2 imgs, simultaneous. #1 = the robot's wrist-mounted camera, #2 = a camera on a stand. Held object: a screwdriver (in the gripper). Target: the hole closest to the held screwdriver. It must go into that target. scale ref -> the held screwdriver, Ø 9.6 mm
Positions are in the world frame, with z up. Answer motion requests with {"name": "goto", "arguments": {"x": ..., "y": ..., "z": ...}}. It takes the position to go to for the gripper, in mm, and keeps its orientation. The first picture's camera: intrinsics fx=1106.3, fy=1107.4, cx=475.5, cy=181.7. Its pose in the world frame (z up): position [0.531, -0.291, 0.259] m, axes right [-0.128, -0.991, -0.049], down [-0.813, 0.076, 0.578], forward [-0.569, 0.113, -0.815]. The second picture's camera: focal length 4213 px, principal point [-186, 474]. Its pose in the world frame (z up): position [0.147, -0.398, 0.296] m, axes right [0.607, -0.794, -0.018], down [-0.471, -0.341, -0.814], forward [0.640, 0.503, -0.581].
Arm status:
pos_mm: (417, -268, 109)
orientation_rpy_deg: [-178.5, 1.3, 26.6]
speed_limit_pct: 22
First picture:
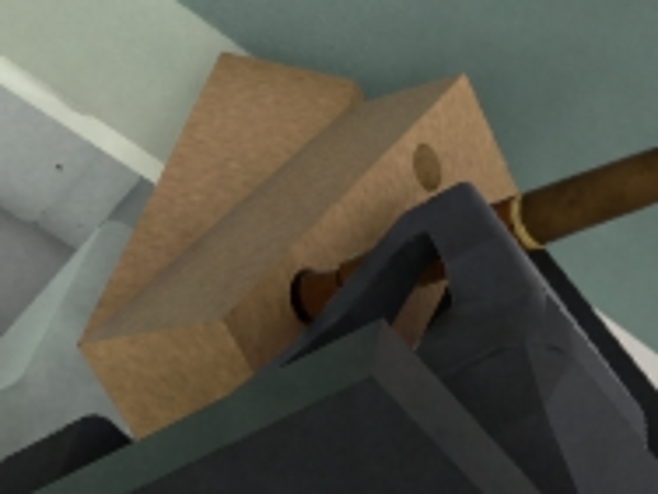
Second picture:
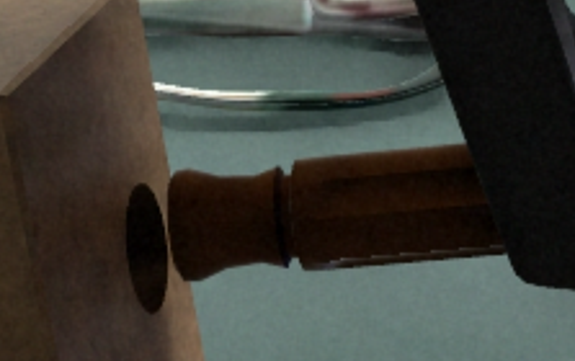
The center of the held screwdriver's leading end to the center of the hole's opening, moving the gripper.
{"name": "goto", "arguments": {"x": 415, "y": -266, "z": 107}}
